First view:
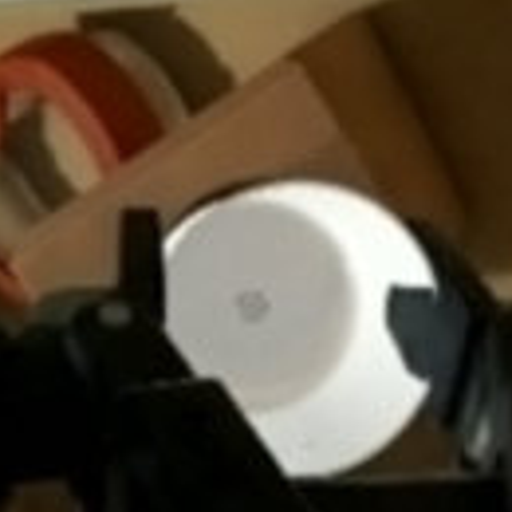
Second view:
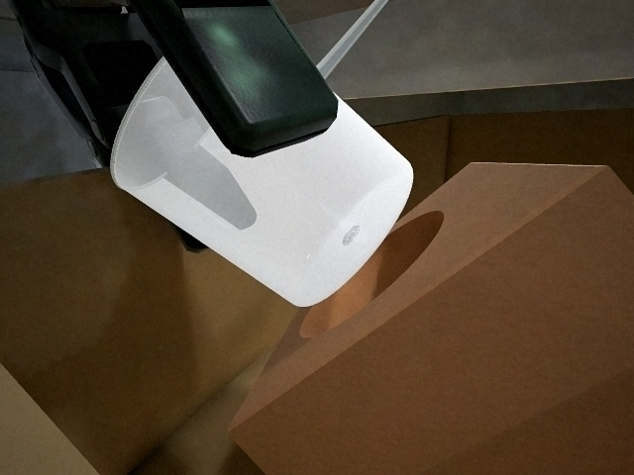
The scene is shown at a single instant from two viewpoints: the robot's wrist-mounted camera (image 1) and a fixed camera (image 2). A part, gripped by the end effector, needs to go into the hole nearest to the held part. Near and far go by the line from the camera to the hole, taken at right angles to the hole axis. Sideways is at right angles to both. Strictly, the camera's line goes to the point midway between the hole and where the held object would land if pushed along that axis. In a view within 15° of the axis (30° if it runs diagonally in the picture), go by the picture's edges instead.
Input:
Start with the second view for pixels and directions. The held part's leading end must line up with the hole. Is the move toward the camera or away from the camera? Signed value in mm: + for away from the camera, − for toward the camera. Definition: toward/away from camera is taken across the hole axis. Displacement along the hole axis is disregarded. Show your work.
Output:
The second view: leading end at [352, 236], hole at [367, 270]
The first view: leading end at [251, 306], hole at [261, 287]
Let g be the gap along the axis, d the offset away from the second view's camera, and s the offset to the right in the second view
s ≈ 3.1 mm
In the second view it looks 8.8 mm out along the axis: 0.98 g + 0.21 d = 8.8
In the first view it looks 2.5 mm out along the axis: 0.34 g + 0.88 d + 0.31 s = 2.5
Solving: g = 9.4 mm, d = -1.9 mm
Answer: 1.9
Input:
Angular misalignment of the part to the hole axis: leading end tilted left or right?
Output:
Right
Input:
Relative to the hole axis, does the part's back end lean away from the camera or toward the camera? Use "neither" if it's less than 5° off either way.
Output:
Toward
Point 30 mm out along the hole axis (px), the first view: [287, 336]
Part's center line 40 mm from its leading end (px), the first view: [288, 327]
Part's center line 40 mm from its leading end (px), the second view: [221, 133]
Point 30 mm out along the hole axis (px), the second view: [290, 184]
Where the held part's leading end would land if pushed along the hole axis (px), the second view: [377, 264]
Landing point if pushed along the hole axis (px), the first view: [244, 291]
